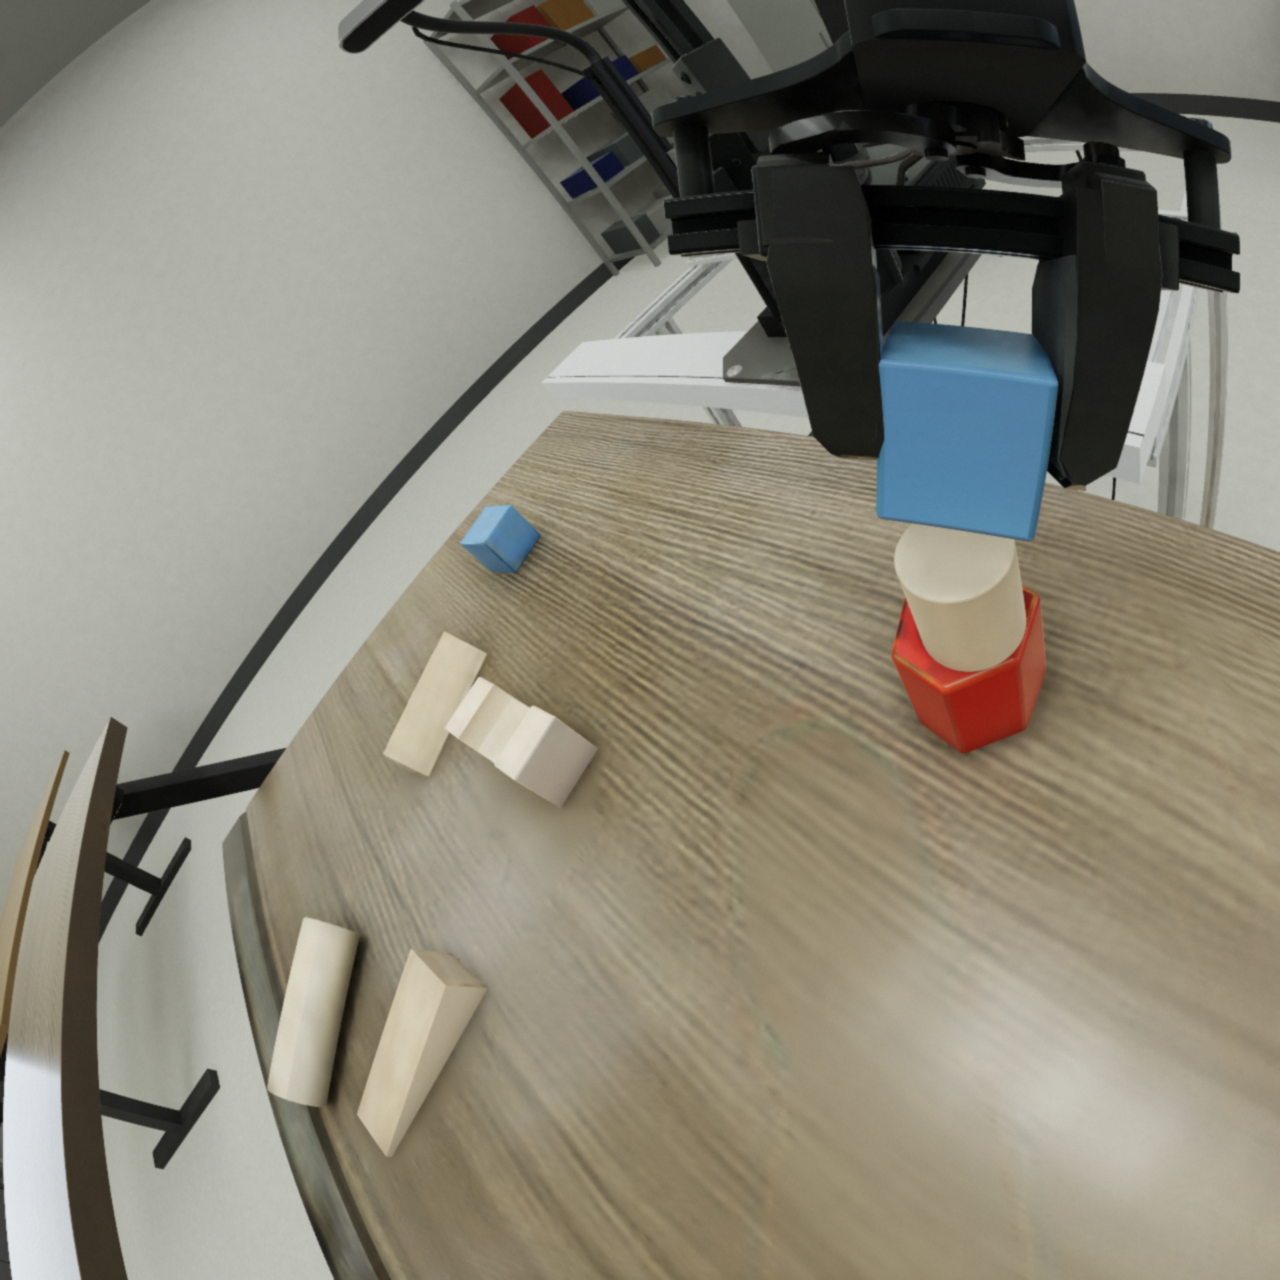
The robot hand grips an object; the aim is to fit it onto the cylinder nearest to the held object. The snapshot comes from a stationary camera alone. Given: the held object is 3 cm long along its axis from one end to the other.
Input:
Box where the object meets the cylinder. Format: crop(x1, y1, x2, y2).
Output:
crop(740, 270, 1180, 710)
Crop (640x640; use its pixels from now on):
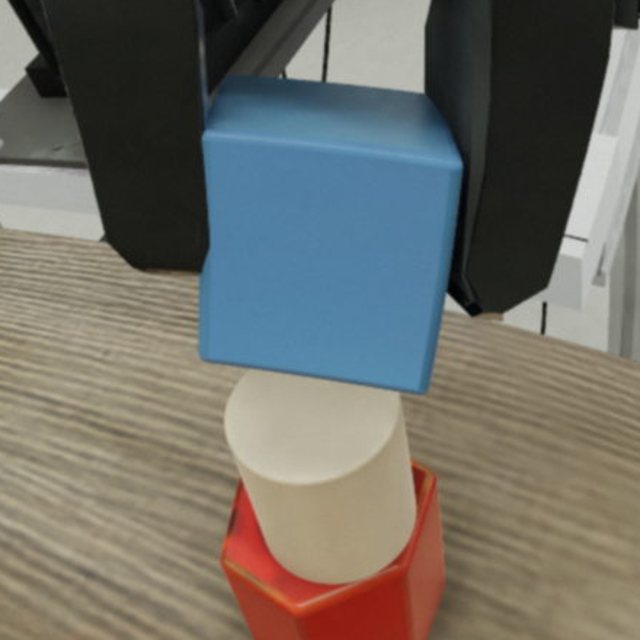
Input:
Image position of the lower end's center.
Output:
[317, 326]
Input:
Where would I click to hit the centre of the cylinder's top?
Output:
[310, 406]
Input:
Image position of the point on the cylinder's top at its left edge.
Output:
[223, 430]
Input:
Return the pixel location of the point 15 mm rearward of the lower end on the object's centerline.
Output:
[326, 221]
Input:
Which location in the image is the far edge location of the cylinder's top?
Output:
[293, 342]
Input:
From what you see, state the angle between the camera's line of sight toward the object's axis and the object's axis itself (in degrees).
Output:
62
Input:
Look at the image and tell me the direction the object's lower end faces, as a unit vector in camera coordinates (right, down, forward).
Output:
[0.18, 0.74, 0.64]
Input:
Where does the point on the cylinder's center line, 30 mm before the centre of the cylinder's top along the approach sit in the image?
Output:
[264, 260]
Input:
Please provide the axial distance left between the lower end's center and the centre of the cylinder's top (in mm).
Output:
22.0
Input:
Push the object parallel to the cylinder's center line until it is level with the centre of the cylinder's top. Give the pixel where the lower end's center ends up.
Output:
[344, 430]
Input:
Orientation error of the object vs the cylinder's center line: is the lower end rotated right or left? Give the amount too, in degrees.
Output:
20° left
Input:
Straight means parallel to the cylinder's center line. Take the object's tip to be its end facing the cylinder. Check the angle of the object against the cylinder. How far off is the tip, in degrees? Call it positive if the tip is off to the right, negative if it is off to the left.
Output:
-20°
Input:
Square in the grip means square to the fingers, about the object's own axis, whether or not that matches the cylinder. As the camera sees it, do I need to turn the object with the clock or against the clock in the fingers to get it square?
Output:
against
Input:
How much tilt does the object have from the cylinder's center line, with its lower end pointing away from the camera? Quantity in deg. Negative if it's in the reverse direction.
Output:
-13
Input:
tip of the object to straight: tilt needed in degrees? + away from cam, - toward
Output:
+13°
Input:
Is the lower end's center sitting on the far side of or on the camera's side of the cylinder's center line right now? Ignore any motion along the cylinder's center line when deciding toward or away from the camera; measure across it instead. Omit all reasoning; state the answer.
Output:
camera's side
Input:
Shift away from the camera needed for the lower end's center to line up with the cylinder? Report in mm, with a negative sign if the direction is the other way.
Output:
6.4
